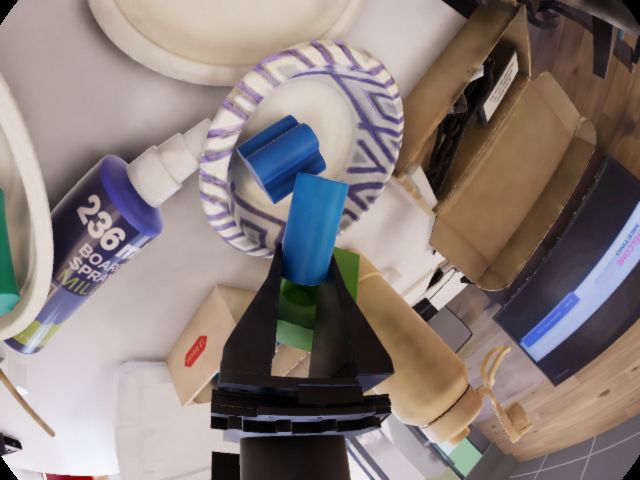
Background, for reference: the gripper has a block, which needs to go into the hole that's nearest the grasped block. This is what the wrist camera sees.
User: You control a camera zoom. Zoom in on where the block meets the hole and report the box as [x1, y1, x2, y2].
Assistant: [170, 160, 410, 400]
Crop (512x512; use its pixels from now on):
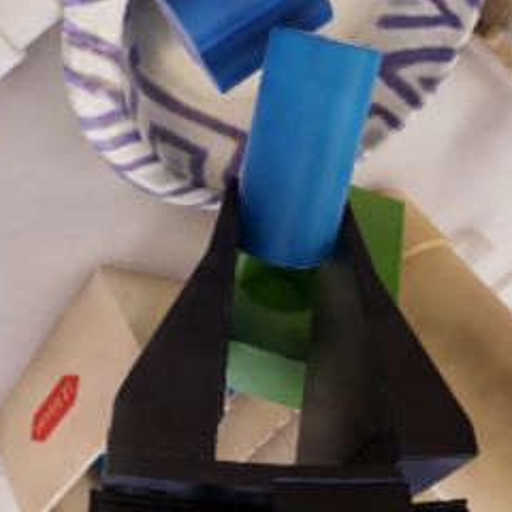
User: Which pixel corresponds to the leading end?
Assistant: (280, 244)
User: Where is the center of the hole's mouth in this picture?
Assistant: (281, 276)
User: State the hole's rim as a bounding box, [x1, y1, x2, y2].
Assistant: [235, 243, 326, 312]
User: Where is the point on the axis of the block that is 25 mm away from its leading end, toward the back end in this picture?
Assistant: (299, 160)
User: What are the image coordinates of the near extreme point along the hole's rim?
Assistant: (270, 310)
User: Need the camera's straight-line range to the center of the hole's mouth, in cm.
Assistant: 19.1 cm
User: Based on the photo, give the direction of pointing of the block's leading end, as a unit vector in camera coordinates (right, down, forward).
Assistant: [-0.22, 0.94, 0.26]
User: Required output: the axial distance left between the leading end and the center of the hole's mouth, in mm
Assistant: 28
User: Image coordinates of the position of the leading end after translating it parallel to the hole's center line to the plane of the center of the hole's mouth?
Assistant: (260, 305)
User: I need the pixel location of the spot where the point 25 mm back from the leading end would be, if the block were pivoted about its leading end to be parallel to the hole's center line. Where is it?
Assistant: (302, 176)
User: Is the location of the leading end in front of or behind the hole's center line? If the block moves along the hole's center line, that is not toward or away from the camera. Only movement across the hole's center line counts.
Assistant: in front
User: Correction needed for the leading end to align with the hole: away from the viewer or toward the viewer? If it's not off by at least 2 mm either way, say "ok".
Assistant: away
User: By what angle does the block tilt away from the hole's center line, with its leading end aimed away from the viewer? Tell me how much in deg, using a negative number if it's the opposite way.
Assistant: -20
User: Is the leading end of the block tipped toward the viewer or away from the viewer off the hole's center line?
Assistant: toward
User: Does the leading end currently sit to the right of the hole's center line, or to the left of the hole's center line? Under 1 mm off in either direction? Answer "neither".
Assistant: left
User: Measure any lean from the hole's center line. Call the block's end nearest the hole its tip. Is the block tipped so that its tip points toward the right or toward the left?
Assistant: Its tip points toward the right.
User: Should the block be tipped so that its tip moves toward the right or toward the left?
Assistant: Its tip should move toward the left.
